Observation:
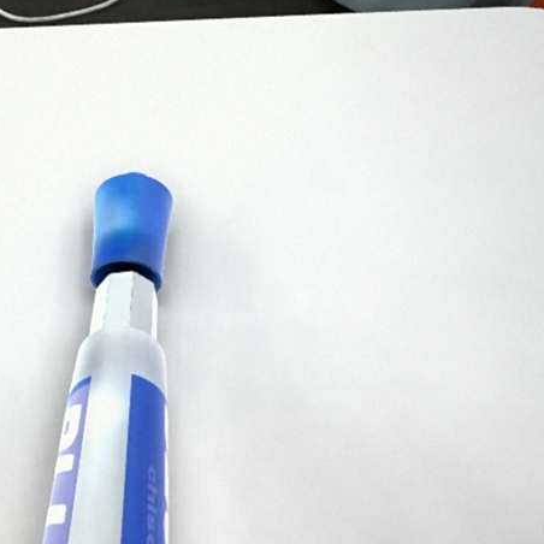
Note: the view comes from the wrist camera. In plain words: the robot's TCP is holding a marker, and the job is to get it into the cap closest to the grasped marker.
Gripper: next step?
Swing the marker's back end 19 degrees away from the camera, pivoting on its leading end. Move the marker 3 mm away from the camera. Then push it straight in.
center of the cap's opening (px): [126, 280]
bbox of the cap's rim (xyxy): [94, 261, 158, 298]
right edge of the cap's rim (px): [158, 284]
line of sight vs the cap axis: 56 degrees
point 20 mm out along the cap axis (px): [118, 362]
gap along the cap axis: 6 mm
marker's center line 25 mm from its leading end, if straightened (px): [116, 407]
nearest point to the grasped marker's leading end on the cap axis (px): [123, 302]
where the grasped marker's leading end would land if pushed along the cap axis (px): [129, 273]
